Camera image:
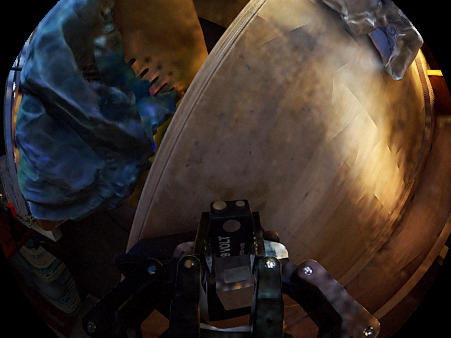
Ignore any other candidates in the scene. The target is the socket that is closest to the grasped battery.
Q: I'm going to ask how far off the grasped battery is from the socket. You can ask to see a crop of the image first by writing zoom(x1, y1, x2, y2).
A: zoom(140, 150, 310, 320)
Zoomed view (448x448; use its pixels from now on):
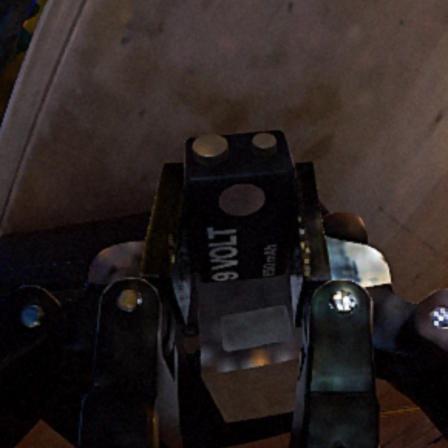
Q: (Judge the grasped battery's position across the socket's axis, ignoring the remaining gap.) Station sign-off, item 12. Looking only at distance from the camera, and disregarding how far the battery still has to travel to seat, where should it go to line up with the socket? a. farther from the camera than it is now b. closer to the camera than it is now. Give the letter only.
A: a
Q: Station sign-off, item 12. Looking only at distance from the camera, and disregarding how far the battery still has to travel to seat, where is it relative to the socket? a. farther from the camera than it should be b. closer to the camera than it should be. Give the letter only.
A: b
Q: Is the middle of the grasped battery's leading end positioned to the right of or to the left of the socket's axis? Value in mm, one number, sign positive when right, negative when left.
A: +0.7
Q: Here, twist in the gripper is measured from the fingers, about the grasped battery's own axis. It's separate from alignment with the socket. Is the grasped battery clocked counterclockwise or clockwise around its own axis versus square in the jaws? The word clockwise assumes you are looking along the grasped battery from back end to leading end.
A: counterclockwise
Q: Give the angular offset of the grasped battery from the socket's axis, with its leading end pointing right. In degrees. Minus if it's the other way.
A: -7
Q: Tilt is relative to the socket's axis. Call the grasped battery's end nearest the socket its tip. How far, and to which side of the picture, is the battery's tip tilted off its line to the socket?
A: 7° to the left
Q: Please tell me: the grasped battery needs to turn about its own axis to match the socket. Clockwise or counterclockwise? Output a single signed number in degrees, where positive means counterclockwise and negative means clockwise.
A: +1
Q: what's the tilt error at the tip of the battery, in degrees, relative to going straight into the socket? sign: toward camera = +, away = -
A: -9°
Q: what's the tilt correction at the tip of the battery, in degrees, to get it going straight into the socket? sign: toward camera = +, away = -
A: +9°
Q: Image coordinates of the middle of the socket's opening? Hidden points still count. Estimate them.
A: (255, 327)
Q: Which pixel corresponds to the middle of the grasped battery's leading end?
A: (240, 260)
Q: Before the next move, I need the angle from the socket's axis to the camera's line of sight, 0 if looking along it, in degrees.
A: 34
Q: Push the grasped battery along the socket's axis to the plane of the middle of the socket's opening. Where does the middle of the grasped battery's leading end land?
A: (260, 340)
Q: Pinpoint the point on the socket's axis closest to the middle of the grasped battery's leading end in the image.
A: (235, 246)
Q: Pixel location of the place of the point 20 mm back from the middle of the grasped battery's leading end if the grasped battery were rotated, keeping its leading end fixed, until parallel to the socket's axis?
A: (229, 213)
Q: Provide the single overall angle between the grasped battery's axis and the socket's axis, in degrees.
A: 11
